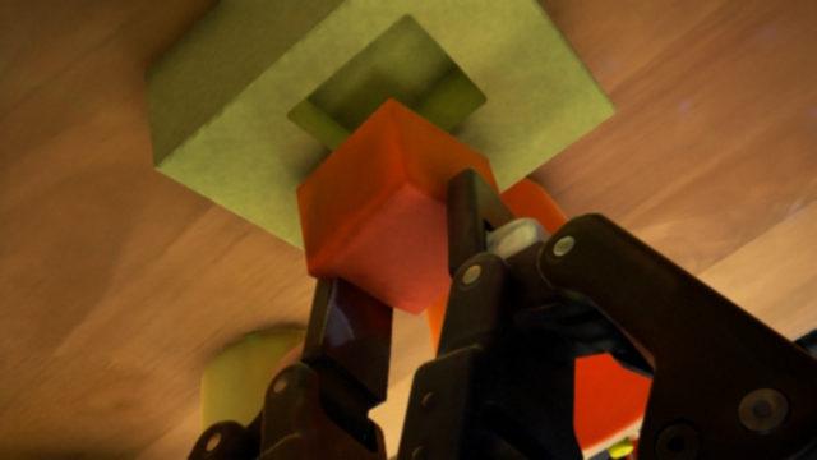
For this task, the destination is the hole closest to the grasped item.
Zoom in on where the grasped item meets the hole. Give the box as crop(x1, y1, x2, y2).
crop(170, 0, 600, 430)
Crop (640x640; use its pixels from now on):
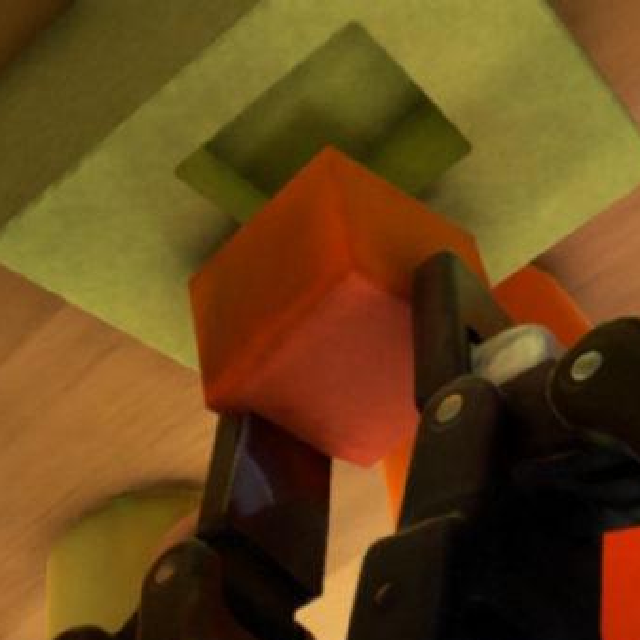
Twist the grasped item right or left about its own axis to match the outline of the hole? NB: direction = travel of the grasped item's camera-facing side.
right
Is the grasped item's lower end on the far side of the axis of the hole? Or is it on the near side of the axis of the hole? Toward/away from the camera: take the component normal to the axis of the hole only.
far side
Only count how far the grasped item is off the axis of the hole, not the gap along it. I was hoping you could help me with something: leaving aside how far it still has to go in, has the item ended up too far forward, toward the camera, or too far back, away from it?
back
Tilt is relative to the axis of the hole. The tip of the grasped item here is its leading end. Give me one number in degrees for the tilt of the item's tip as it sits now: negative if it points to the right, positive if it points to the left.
-6°
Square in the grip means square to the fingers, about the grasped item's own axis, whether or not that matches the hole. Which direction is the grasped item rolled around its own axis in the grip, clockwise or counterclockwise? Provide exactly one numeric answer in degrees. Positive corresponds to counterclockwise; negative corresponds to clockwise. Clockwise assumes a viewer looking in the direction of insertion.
10
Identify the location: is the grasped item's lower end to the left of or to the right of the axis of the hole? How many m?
0.0057 m left
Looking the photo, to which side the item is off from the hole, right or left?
Left
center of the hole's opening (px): (330, 159)
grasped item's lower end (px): (332, 256)
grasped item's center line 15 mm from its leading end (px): (347, 321)
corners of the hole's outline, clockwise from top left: (168, 172), (353, 16), (479, 147), (311, 275)
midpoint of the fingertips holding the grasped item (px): (367, 351)
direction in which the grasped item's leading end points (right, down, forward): [-0.18, -0.77, 0.62]
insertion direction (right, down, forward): [-0.28, -0.73, 0.62]
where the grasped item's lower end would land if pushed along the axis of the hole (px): (324, 236)
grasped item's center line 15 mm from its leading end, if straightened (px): (356, 318)
